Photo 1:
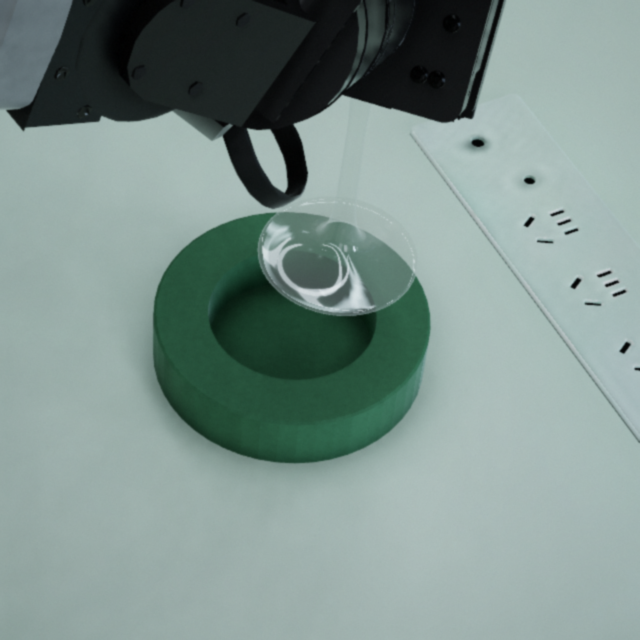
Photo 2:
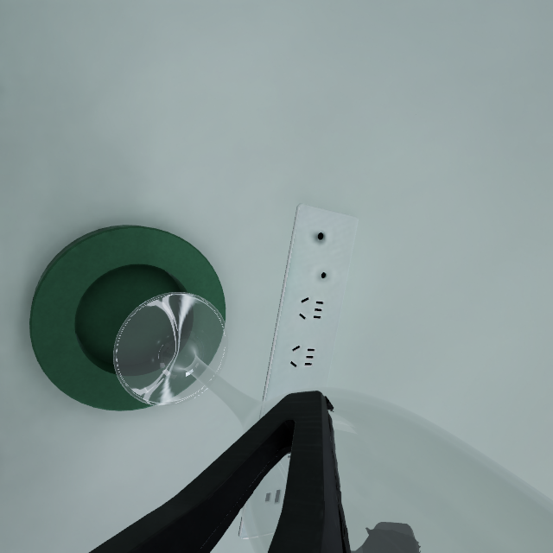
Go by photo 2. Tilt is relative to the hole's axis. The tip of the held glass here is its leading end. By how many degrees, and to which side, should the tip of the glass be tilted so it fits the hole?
3.1° to the right
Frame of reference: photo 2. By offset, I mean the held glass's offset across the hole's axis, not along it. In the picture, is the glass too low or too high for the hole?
It's too low in the picture.
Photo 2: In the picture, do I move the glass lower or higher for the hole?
Move it higher in the picture.
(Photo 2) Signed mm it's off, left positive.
-13.6 mm
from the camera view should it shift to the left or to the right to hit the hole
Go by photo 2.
to the left
